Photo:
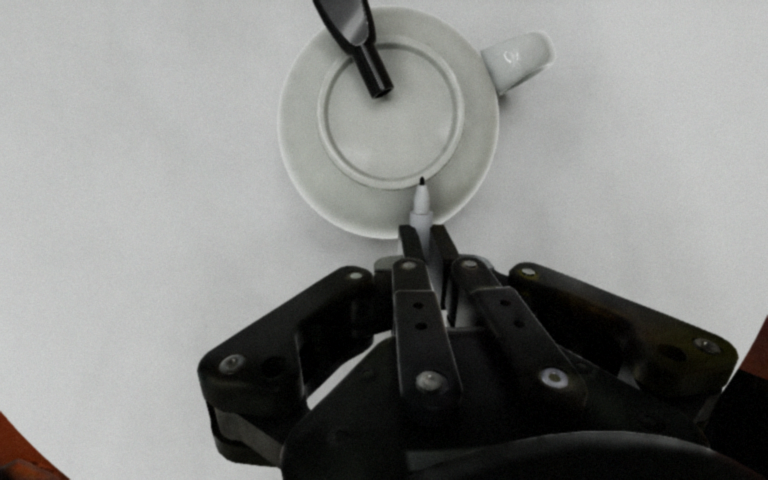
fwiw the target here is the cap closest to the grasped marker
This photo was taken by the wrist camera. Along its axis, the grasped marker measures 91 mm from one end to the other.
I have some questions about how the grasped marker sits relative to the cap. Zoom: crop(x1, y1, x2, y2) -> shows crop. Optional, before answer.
crop(290, 40, 540, 290)
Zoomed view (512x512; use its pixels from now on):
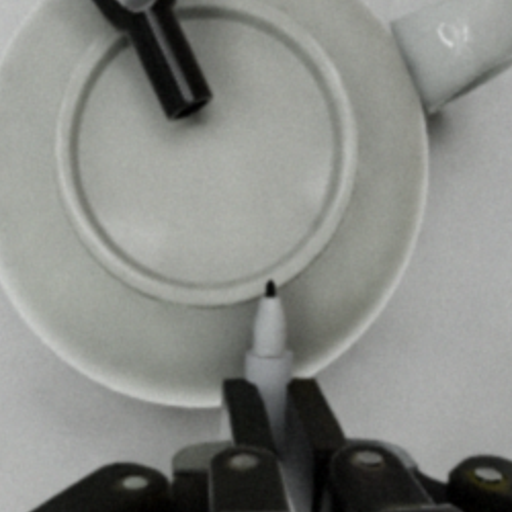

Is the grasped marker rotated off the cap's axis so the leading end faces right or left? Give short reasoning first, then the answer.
Leading end at [270, 277]
20 mm back along its center line: [268, 371]
If it were straight, that would be at [311, 363]
The difference has a component of 41.8 px left
At about 4.72 px/mm, that's 41.8 / 4.72 = 8.9 mm
Its rear end leans asin(8.9 / 20) = 26° that way, so its leading end points right
So: Right

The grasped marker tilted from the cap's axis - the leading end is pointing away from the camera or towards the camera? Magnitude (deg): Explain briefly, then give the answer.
If it were straight, the grasped marker would be seen about 91° from end-on
It's seen about 97° from end-on
Its rear end leans 97 - 91 = 6° away from the camera, so its leading end points towards the camera
So: Towards, 6°

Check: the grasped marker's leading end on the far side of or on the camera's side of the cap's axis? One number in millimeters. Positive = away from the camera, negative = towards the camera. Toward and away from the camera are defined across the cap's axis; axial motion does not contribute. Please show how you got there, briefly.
Leading end at [270, 277], cap at [190, 109]
Gap along the axis ≈ 36.7 mm
Pushed straight in, it lands at [193, 112]
Its miss has a component of 4.6 px away from the camera
Scale that way ≈ 1.05 px/mm
Offset = 4.6 / 1.05 = 4.4 mm
So: 4.4
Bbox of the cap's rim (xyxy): [174, 99, 207, 118]
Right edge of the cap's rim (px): [207, 100]
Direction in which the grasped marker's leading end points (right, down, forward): [0.00, -0.96, -0.29]
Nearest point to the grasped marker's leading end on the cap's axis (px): [270, 278]
